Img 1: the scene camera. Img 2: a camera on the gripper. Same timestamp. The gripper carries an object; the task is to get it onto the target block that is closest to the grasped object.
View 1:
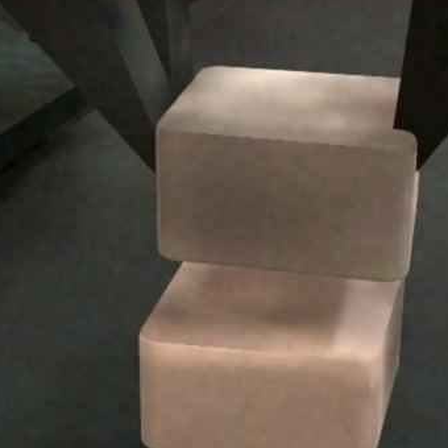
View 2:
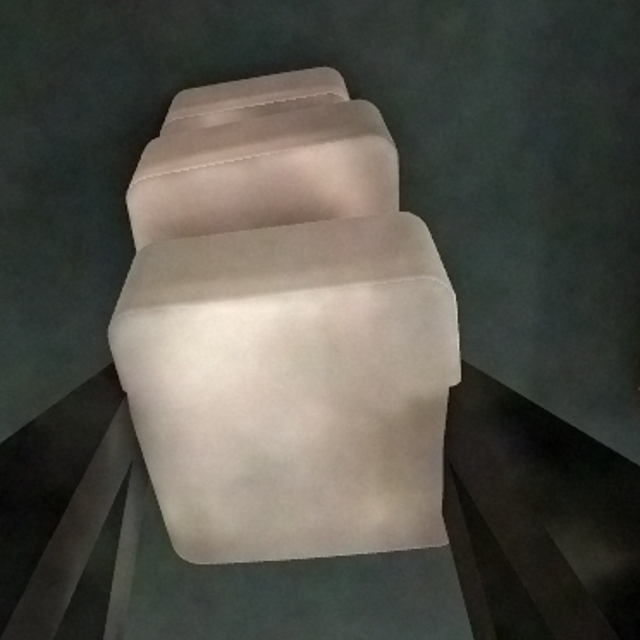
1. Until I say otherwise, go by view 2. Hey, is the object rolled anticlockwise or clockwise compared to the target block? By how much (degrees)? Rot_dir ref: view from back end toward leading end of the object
1° clockwise

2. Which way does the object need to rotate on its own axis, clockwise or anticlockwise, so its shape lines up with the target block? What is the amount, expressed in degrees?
1° anticlockwise

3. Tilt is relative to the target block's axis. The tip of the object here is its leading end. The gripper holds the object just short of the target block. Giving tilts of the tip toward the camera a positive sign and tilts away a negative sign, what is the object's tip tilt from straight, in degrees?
-2°

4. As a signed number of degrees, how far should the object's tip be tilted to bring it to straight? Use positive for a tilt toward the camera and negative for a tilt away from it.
+2°

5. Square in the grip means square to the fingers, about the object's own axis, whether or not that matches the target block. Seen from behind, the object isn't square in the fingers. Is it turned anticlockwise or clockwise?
anticlockwise

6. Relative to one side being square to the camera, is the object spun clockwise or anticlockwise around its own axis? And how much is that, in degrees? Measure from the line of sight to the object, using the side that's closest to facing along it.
6° anticlockwise

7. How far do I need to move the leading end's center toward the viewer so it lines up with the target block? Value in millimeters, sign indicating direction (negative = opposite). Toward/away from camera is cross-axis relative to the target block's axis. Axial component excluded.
5

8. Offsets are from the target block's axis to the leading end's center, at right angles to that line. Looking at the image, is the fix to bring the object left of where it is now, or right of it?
The fix is to bring it left.

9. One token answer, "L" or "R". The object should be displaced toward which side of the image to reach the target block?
L
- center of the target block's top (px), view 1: [281, 292]
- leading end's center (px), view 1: [292, 226]
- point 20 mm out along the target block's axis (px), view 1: [284, 186]
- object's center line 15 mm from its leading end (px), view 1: [295, 140]
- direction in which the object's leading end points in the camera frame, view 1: [-0.03, 0.95, 0.31]
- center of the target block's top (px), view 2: [273, 275]
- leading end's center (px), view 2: [297, 356]
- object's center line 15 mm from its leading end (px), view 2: [299, 415]
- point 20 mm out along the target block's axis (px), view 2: [274, 341]
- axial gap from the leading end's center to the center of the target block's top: 15 mm
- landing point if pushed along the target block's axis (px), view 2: [294, 305]
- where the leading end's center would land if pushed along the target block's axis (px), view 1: [289, 308]
